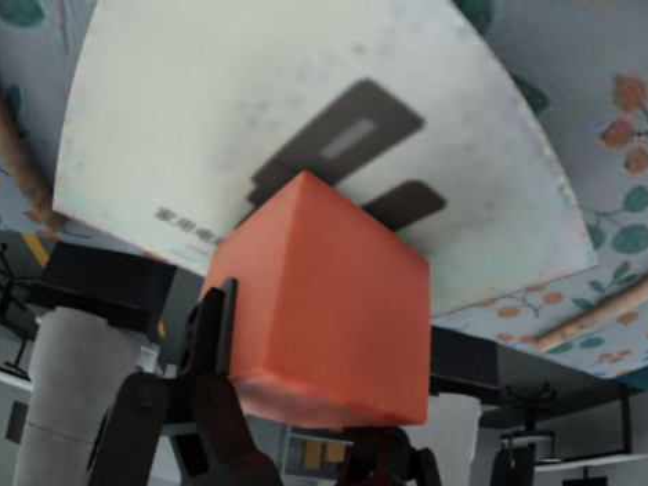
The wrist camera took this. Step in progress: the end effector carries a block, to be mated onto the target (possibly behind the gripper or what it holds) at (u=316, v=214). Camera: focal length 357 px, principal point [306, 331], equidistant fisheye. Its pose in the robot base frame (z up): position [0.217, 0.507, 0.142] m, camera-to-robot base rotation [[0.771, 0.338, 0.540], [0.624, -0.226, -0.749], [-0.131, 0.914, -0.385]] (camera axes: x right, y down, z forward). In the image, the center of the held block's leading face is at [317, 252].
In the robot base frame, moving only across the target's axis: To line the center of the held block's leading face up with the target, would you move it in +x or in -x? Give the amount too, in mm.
-x, 15.7 mm

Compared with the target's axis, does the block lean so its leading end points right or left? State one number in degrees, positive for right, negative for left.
1

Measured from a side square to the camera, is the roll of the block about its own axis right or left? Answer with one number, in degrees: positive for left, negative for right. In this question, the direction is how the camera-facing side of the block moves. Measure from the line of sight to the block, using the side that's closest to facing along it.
-35

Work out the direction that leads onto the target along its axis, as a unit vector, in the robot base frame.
[0.00, 0.00, -1.00]

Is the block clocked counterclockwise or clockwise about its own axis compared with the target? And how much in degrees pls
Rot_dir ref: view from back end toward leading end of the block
0 degrees

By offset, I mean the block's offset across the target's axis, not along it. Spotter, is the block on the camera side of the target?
No

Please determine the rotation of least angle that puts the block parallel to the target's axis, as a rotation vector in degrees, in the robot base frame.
[-1, 0, 0]
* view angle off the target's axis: 49 degrees
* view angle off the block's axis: 55 degrees
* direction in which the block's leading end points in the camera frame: [0.15, -0.91, 0.38]
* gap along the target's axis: 1.0 mm
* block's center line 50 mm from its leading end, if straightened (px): [301, 363]
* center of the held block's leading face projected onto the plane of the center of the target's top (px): [318, 250]
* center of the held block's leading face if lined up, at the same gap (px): [316, 216]
